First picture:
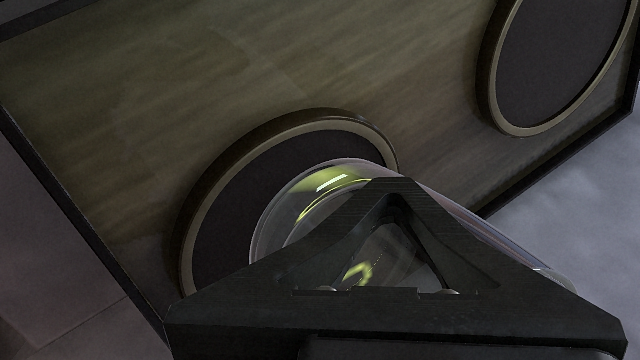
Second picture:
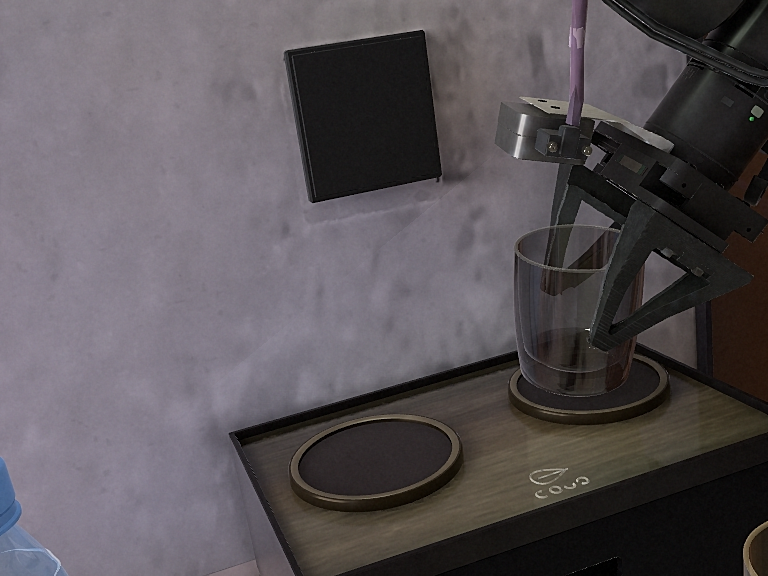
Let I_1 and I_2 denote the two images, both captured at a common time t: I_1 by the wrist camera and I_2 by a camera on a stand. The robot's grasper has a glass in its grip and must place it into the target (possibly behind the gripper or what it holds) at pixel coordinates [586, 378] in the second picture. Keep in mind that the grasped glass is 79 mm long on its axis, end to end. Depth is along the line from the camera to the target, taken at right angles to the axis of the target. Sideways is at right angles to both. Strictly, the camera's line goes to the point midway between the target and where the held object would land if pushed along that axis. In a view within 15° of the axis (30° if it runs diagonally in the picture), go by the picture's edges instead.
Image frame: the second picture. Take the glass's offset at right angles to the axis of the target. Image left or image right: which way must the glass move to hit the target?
Image right
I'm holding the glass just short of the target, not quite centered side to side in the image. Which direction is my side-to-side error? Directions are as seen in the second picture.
Leftward.
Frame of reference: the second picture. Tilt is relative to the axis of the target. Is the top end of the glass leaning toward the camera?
Yes
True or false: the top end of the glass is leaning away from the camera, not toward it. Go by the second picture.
False
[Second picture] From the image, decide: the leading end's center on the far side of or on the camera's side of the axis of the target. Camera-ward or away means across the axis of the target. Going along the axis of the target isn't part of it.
camera's side
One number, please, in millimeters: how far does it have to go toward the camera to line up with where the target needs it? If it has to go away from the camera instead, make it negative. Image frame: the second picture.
-2.3 mm
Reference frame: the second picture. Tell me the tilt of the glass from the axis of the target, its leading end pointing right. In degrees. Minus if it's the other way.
-6
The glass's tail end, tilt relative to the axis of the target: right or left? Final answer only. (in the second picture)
right
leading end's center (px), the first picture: (328, 236)
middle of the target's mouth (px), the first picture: (301, 233)
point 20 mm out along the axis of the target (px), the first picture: (332, 267)
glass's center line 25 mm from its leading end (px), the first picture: (366, 273)
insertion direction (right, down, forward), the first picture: [-0.55, -0.50, 0.67]
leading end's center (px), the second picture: (573, 370)
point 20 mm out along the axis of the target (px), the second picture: (584, 347)
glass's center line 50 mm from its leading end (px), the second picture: (576, 293)
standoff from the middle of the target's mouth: 6.3 mm
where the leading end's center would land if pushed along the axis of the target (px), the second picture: (574, 380)
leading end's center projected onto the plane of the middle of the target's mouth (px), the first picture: (318, 226)
